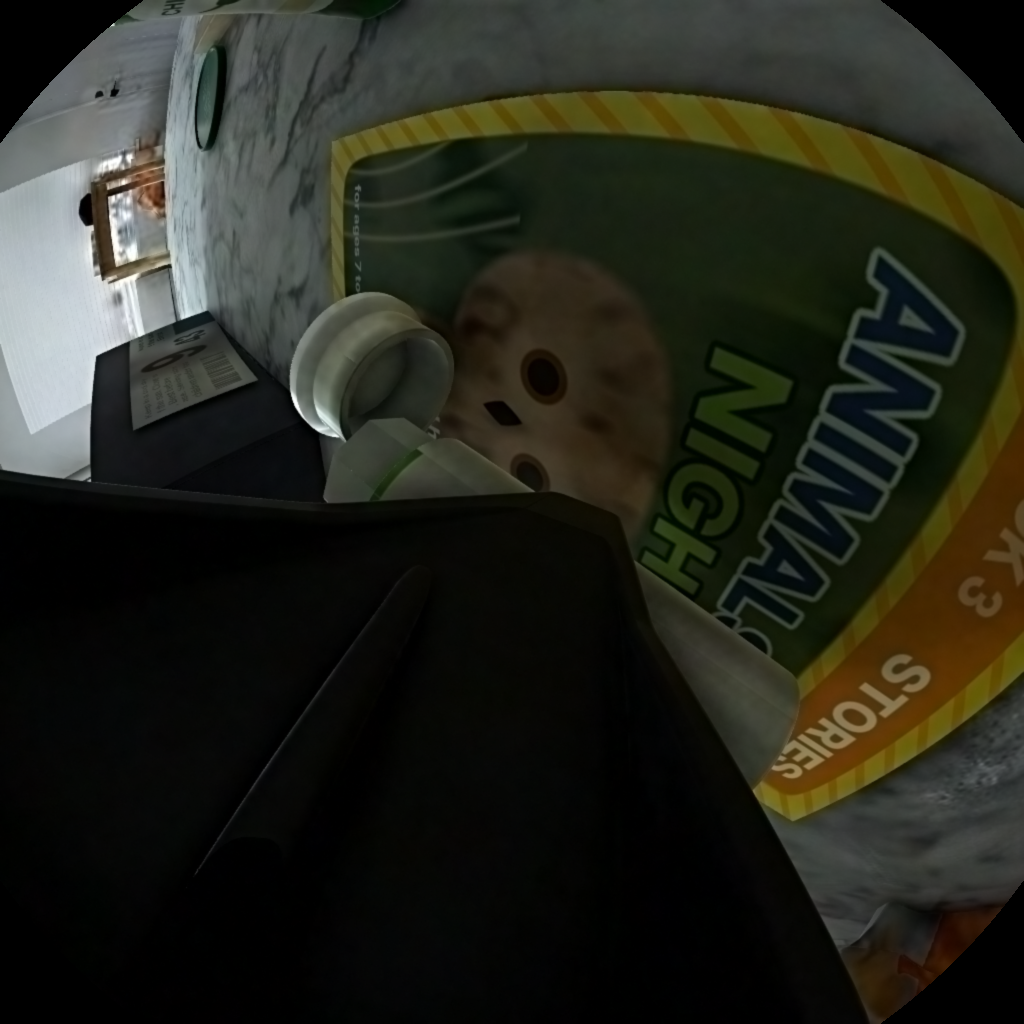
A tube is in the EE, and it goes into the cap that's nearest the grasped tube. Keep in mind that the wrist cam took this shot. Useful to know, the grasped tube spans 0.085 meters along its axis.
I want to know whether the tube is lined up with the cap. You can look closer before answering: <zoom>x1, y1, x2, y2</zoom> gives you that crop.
<zoom>200, 260, 540, 600</zoom>
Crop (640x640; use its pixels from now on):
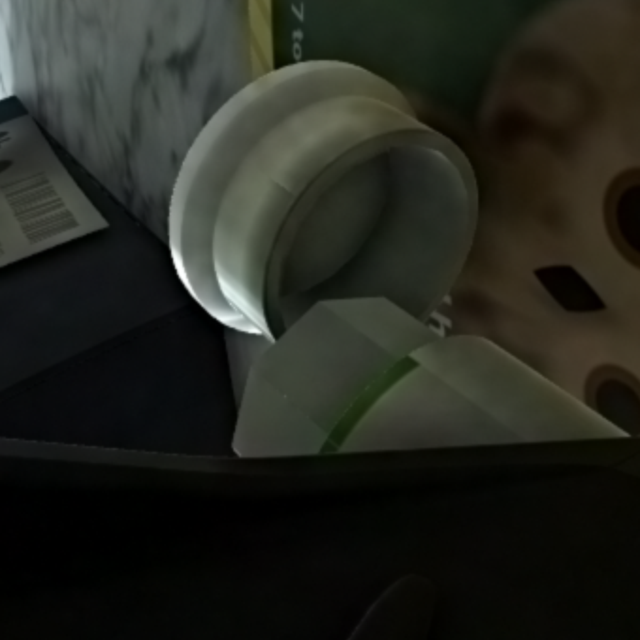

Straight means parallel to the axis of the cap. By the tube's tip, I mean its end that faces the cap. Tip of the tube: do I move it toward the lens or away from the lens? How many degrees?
Away from the lens, 1.8°

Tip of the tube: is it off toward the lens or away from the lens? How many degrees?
Toward the lens, 1.8°

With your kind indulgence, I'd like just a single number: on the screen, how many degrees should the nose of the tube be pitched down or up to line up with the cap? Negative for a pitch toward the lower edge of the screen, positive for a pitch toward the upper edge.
+2.5°

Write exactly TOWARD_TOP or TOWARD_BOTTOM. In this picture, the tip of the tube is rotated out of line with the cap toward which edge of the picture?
TOWARD_BOTTOM

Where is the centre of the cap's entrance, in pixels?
(379, 255)

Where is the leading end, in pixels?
(322, 391)

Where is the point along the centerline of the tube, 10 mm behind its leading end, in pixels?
(383, 441)

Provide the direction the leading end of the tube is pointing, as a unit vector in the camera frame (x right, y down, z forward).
[-0.77, -0.55, 0.33]

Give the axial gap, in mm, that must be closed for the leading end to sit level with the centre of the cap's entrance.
4 mm

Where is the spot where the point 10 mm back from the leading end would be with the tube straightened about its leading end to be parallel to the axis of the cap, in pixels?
(379, 444)

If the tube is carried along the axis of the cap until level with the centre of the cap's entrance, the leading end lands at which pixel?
(304, 374)

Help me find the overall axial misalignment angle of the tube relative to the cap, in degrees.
3.1
